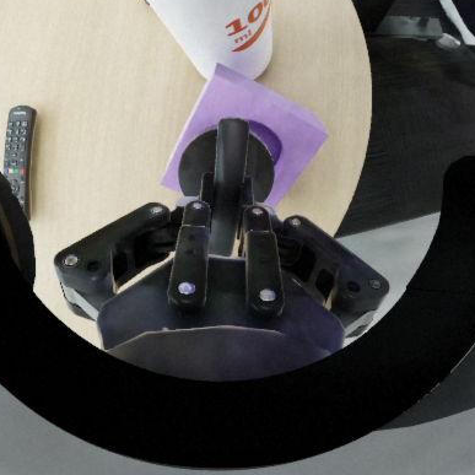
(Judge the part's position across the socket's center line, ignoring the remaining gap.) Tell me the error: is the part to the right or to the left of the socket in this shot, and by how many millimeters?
To the left, 11 millimeters
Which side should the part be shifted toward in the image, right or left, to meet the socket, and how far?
Right, 11 mm
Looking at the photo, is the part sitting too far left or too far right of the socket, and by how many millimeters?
Too far left, 11 mm
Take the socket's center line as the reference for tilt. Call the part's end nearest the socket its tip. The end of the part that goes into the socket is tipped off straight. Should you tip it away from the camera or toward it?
toward
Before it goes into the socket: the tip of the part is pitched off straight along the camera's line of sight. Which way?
Away from the lens
